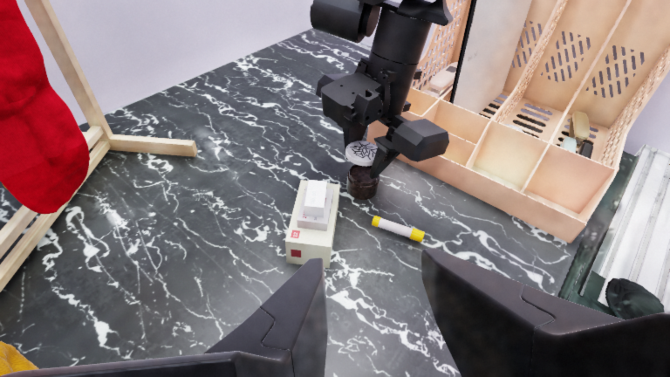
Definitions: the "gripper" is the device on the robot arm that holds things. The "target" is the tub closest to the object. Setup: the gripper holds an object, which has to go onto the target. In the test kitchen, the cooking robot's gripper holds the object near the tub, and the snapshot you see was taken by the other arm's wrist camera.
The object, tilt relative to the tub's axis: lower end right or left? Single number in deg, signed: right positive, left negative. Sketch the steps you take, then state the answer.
Lower end at (363,155)
10 mm back along its center line: (364,149)
If it were straight, that would be at (363,149)
The difference has a component of 0.1 px right
At about 0.75 px/mm, that's 0.1 / 0.75 = 0.1 mm
Its top leans asin(0.1 / 10) = 1° that way, so its lower end points left
=> -1
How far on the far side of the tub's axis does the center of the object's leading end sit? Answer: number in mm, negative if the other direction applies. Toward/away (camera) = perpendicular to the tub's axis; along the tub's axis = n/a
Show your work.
Lower end at (363,155), tub at (364,172)
Gap along the axis ≈ 27.3 mm
Pushed straight on, it lands at (360,170)
Its miss has a component of 1.9 px away from the camera
Scale that way ≈ 0.48 px/mm
Offset = 1.9 / 0.48 = 4.0 mm
=> +4.0
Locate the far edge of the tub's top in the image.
(365,162)
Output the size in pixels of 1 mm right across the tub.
0.7
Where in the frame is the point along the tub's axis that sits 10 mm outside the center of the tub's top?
(365,167)
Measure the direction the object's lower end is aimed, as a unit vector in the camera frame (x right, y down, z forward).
[-0.08, 0.75, 0.66]
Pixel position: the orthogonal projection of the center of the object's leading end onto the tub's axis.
(366,157)
